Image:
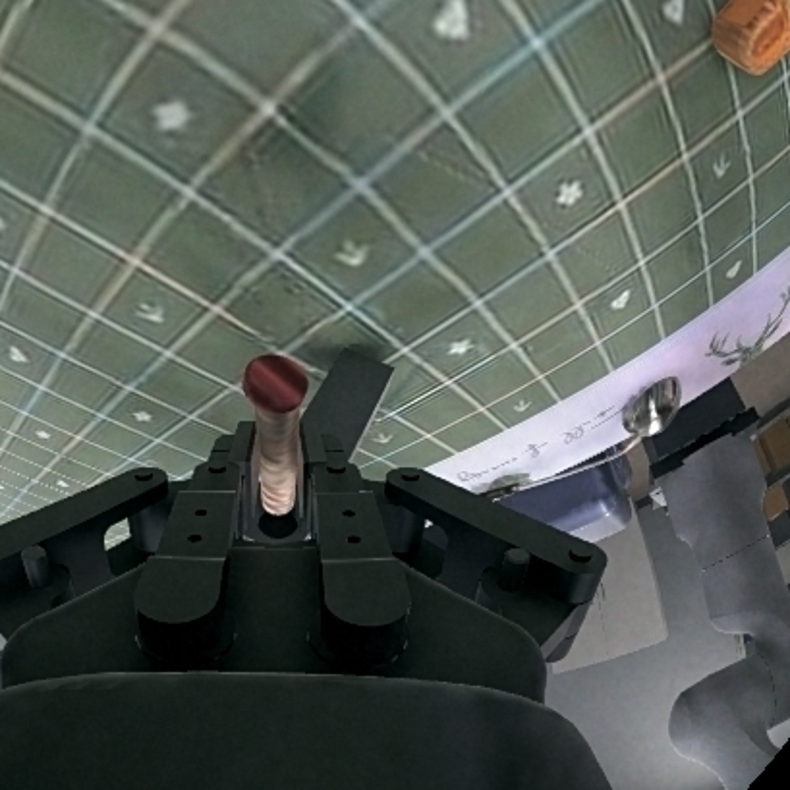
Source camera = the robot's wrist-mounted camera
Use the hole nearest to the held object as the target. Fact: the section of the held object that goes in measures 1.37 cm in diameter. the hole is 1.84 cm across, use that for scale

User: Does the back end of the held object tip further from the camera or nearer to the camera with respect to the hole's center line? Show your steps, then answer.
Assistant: If it were straight, the held object would be seen about 22° from end-on
It's seen about 24° from end-on
Its back end leans 24 - 22 = 2° further from the camera, so its leading end points nearer to the camera
Answer: further

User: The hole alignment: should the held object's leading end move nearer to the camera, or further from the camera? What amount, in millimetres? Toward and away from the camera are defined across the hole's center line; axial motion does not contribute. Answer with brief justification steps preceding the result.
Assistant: Leading end at (278, 500), hole at (277, 519)
Gap along the axis ≈ 8.4 mm
Pushed straight in, it lands at (277, 507)
Its miss has a component of 11.3 px further from the camera
Scale that way ≈ 2.11 px/mm
Offset = 11.3 / 2.11 = 5.4 mm
Answer: nearer, 5.4 mm

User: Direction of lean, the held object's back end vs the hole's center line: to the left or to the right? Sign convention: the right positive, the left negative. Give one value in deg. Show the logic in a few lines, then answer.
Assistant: Leading end at (278, 500)
50 mm back along its center line: (278, 439)
If it were straight, that would be at (280, 445)
The difference has a component of 3.1 px to the left
At about 3.03 px/mm, that's 3.1 / 3.03 = 1.0 mm
Its back end leans asin(1.0 / 50) = 1° that way, so its leading end points to the right
Answer: -1
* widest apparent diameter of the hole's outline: 43 px
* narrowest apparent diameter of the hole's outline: 39 px
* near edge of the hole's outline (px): (276, 539)
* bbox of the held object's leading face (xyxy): [261, 486, 294, 515]
